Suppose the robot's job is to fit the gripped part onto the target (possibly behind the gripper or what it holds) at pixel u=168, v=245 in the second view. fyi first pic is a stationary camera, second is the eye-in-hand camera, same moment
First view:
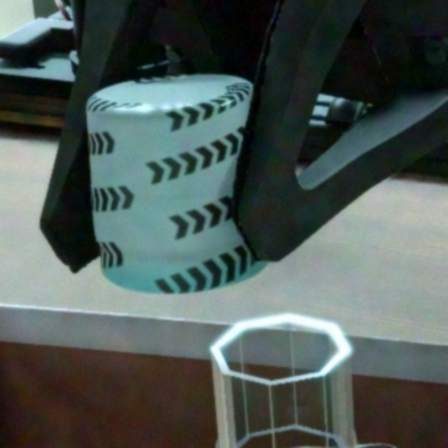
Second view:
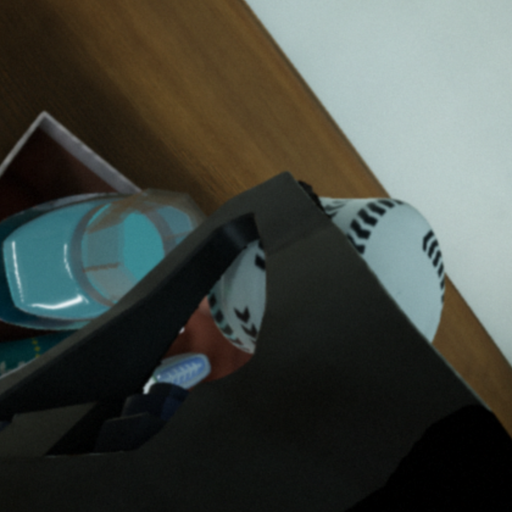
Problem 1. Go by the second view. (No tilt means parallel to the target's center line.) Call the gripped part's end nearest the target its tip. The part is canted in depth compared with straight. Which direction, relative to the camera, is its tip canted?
Away from the camera
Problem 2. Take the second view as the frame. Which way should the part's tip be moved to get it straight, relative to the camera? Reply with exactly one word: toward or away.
toward
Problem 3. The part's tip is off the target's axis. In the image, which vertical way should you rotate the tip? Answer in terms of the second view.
Down
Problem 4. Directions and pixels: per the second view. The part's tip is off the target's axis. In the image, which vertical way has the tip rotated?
Up
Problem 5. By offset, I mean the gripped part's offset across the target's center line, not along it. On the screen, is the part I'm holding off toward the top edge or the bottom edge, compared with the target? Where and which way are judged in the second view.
bottom
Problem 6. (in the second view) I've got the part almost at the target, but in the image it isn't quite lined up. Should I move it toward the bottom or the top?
top
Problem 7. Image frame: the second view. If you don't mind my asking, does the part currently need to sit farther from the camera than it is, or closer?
closer
